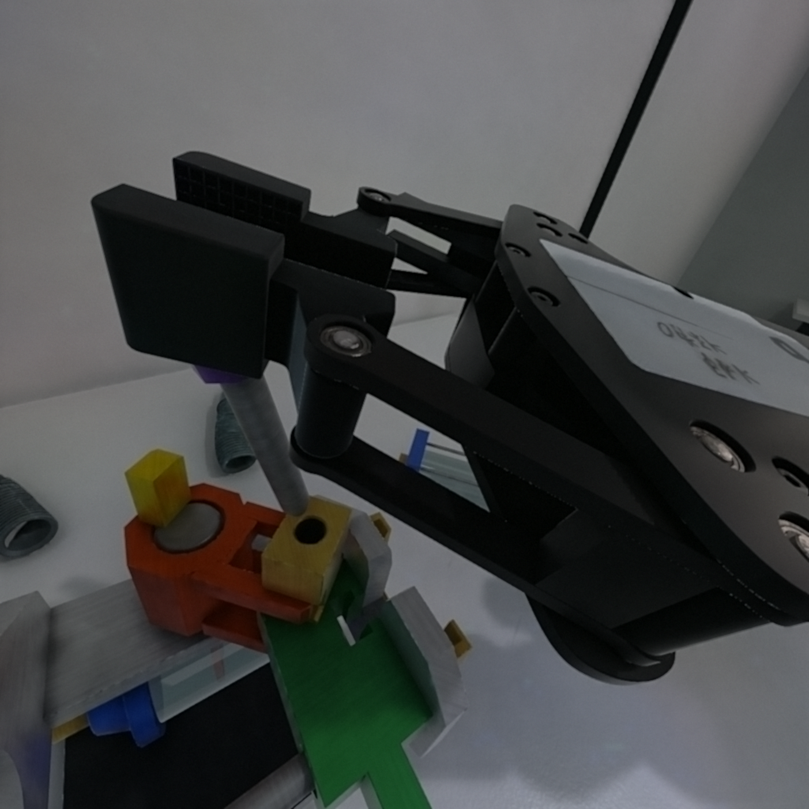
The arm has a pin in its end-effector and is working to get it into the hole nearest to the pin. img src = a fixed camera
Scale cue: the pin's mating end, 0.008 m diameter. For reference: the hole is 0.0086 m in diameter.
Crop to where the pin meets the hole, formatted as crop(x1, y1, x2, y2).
crop(210, 420, 360, 570)
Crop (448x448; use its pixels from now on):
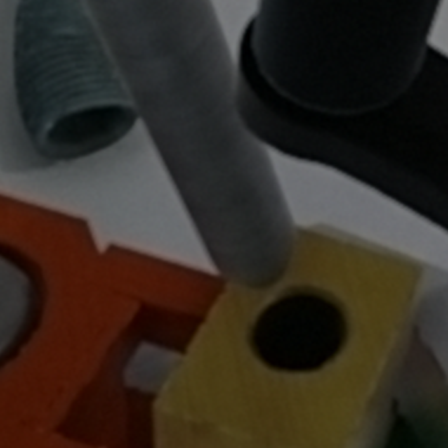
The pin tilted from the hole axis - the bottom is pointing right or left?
Right
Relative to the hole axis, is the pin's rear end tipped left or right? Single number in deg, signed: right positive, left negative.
-13.4
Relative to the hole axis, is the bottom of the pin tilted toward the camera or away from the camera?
Away
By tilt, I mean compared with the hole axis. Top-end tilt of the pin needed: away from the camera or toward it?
The top end needs tilting 7.5° away from the camera.
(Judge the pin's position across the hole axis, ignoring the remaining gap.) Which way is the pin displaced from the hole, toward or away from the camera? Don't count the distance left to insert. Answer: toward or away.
away
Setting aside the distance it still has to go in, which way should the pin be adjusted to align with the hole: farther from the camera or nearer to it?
Nearer
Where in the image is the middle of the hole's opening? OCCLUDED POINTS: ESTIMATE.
(301, 329)
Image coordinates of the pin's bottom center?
(263, 266)
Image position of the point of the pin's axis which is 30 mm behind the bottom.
(174, 60)
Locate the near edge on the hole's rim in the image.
(299, 369)
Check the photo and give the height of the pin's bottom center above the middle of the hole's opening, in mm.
7.6 mm
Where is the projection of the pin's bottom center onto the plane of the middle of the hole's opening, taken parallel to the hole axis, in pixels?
(261, 315)
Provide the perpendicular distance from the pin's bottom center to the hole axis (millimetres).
4.2 mm
